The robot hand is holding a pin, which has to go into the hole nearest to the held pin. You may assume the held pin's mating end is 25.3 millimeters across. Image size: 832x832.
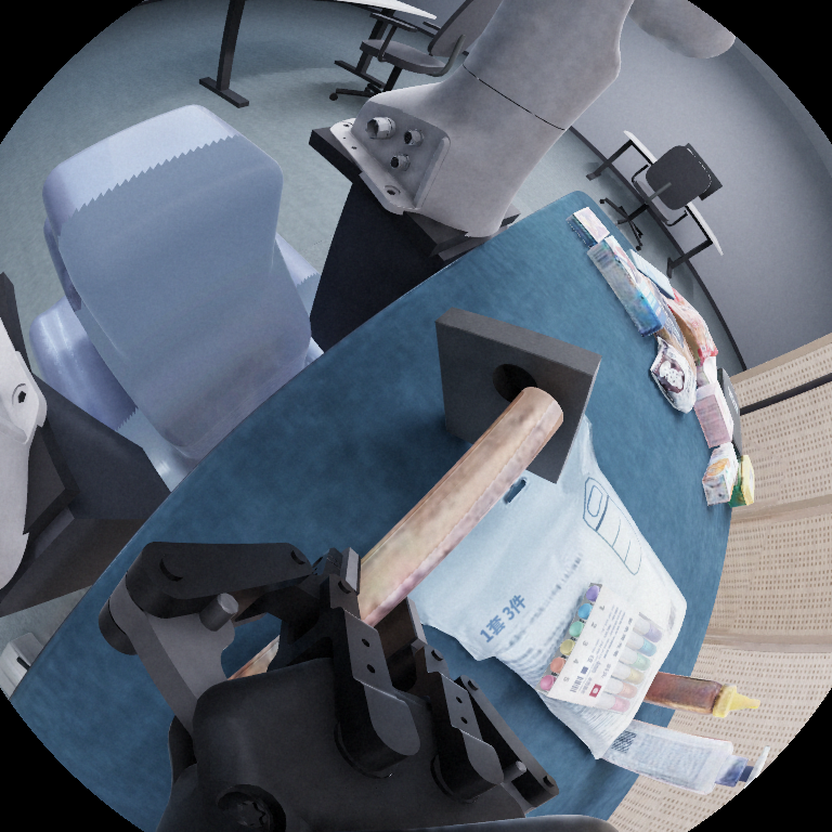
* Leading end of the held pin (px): x=544, y=404
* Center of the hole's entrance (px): x=514, y=385
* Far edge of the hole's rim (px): x=506, y=400
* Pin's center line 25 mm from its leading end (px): x=513, y=440
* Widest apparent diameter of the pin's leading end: 49 px
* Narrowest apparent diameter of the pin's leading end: 23 px
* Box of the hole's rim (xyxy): [492, 363, 538, 405]
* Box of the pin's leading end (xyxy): [524, 385, 565, 422]
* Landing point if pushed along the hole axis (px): x=549, y=396
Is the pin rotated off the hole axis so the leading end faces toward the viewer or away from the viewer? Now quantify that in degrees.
15 degrees toward
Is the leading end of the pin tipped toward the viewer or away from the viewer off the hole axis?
Toward
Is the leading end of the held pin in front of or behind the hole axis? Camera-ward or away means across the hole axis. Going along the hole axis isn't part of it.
In front
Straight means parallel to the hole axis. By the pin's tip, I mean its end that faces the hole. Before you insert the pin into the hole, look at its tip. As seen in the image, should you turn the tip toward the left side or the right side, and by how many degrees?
The left side, 6 degrees
